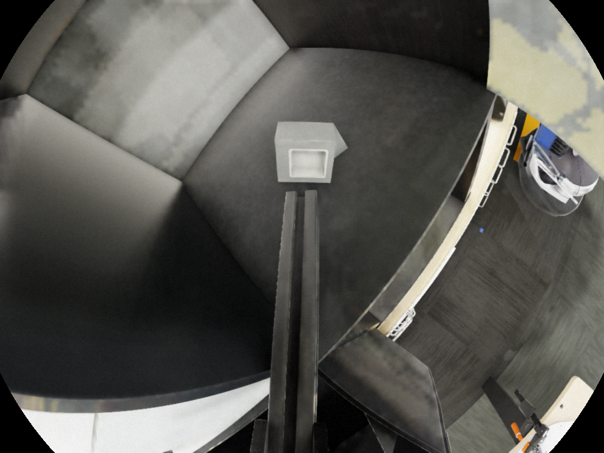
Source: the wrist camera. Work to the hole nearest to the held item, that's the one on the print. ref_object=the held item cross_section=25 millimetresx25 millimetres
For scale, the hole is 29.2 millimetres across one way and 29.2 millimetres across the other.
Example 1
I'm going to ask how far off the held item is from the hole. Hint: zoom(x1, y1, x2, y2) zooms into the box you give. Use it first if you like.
zoom(210, 130, 400, 320)
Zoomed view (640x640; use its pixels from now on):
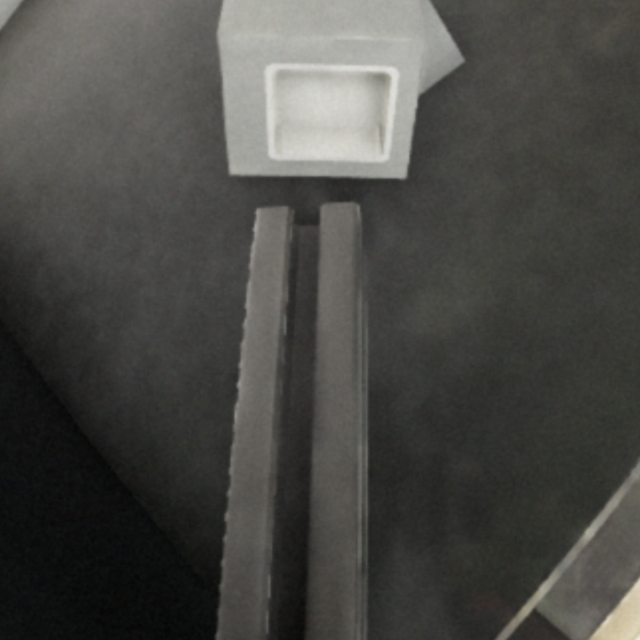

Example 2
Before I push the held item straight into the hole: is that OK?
Not yet. Turn the held item 8 degrees clockwise, as seen from its back end. Move the held item 4.1 mm right and 17.3 mm to the near side. Then slide it straight in.

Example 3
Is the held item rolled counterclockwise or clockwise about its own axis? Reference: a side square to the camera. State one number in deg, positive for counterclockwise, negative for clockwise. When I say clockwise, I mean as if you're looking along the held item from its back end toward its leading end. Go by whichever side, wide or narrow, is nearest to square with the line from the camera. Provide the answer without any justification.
9
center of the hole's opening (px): (330, 115)
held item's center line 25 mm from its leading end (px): (309, 320)
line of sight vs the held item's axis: 49 degrees
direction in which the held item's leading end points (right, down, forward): [0.03, -0.82, 0.57]
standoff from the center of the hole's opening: 27.4 mm
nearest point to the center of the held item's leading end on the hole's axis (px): (330, 190)
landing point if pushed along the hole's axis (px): (314, 163)
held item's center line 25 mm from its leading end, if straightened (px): (311, 321)
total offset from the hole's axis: 17.8 mm
